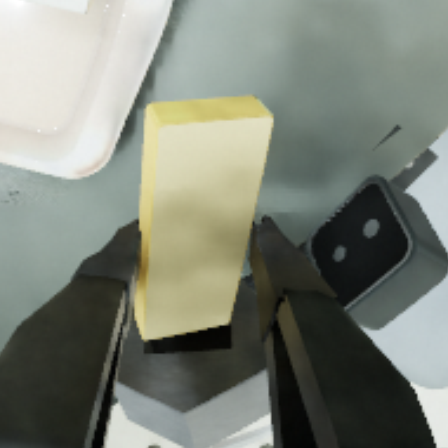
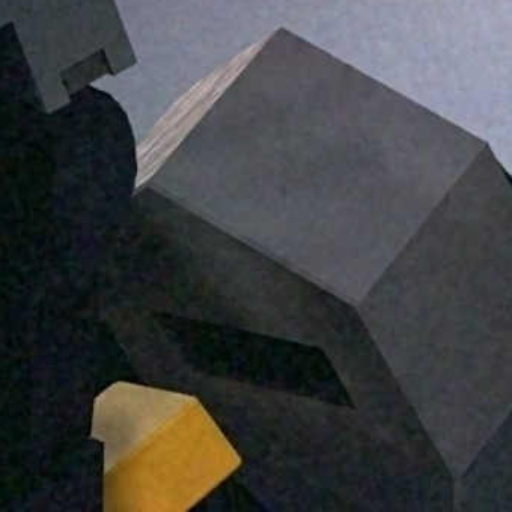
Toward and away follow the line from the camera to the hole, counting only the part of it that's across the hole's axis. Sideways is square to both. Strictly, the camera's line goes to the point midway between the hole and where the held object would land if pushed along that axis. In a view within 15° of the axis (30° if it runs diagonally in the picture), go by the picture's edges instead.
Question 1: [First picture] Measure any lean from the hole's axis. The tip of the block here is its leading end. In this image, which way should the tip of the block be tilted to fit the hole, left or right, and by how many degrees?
Right, 14 degrees
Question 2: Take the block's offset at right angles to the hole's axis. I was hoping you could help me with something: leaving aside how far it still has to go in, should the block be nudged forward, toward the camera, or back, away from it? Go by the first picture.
back
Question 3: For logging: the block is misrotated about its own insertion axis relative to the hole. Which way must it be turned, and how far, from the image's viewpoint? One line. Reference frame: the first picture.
clockwise 20 degrees
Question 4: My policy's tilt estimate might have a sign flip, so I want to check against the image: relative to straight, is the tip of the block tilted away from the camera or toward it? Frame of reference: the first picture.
The tip is tilted away from the camera.
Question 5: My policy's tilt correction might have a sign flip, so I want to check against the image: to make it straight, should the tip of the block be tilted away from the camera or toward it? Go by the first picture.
The tip should be tilted toward the camera.
